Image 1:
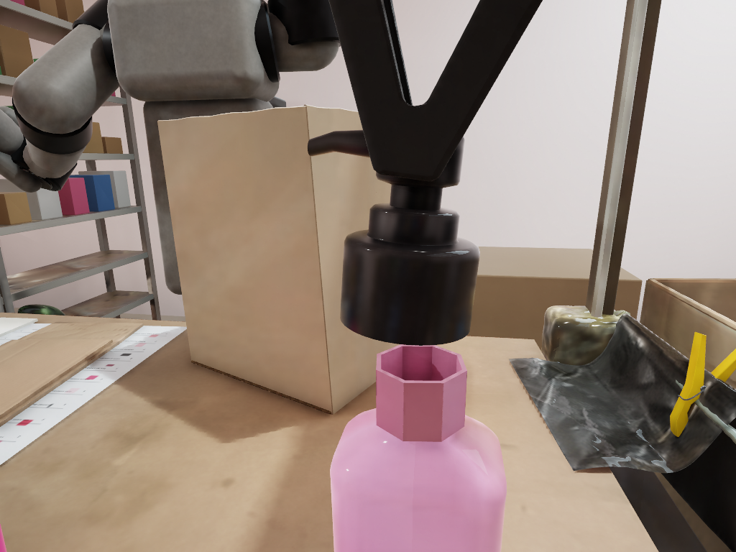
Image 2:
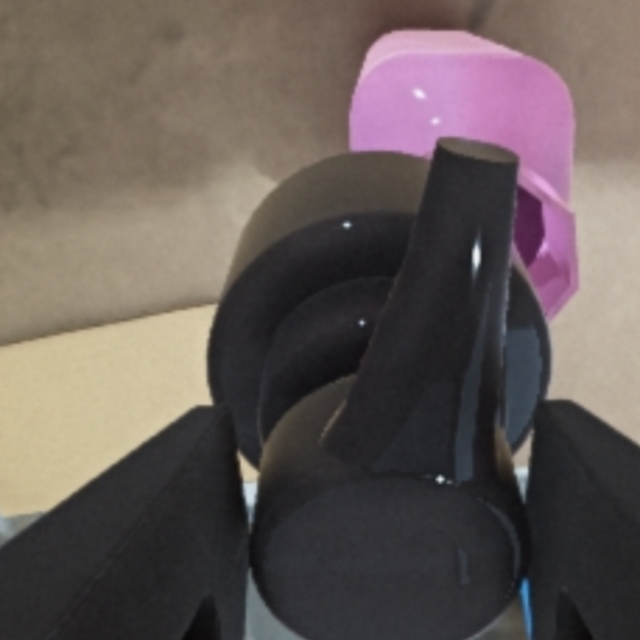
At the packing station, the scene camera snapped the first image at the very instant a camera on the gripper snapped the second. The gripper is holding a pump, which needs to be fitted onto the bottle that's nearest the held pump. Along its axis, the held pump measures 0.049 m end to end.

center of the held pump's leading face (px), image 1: (404, 319)
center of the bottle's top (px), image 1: (420, 361)
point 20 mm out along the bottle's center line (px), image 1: (421, 301)
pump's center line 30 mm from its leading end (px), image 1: (414, 209)
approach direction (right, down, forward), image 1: [0.01, 0.97, 0.25]
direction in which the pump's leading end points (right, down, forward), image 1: [-0.07, 0.97, 0.24]
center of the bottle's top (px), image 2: (484, 264)
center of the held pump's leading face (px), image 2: (375, 290)
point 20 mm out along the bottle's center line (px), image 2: (503, 316)
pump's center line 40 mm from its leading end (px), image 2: (387, 498)
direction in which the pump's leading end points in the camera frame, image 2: [-0.02, -0.51, 0.86]
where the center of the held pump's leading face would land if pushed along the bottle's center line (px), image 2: (375, 241)
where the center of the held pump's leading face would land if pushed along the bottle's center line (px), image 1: (403, 385)

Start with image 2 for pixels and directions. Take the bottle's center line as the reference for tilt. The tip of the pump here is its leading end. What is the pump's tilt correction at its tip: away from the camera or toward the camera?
The tip needs 5° away from the camera.

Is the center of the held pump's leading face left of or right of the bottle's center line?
left

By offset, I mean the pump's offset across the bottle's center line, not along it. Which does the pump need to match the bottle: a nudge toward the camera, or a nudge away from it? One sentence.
It needs a nudge away from the camera.

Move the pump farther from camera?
Yes

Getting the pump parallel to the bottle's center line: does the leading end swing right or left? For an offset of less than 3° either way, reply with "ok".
ok

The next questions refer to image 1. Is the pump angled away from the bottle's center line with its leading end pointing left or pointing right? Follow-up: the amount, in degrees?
left, 4°

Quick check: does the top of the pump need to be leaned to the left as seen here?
Yes.
